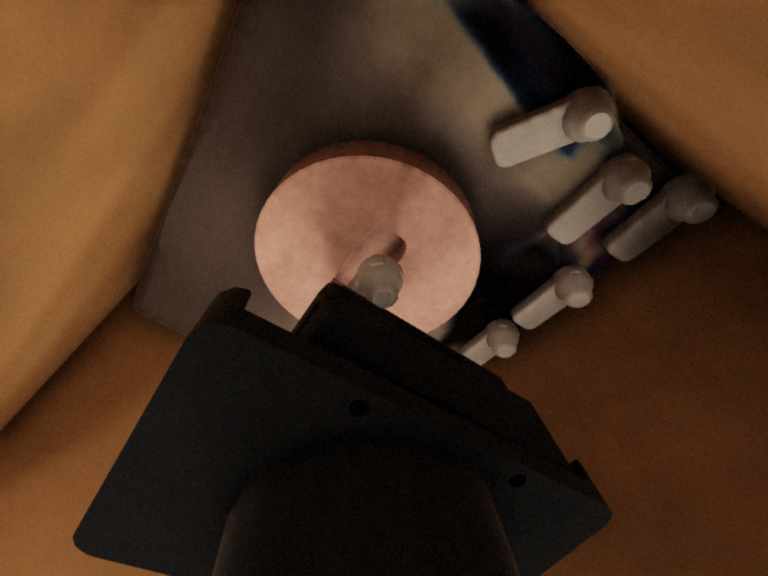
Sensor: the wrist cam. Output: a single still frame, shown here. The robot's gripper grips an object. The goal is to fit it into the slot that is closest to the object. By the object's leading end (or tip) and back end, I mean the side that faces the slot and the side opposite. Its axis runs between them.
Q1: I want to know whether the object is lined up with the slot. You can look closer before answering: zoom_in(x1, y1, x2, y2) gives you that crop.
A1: zoom_in(280, 210, 430, 360)
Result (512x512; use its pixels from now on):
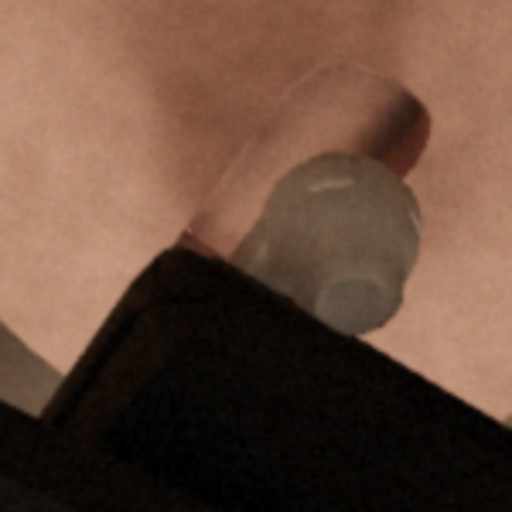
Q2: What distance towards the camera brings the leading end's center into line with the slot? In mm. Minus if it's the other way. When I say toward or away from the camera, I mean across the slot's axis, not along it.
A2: 0.1
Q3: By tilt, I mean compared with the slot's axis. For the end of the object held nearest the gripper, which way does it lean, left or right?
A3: right
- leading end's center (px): [278, 280]
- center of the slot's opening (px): [294, 195]
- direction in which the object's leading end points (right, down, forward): [-0.11, -0.64, 0.76]
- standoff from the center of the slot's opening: 19.2 mm
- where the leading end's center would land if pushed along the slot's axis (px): [293, 196]
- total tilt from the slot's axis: 10°
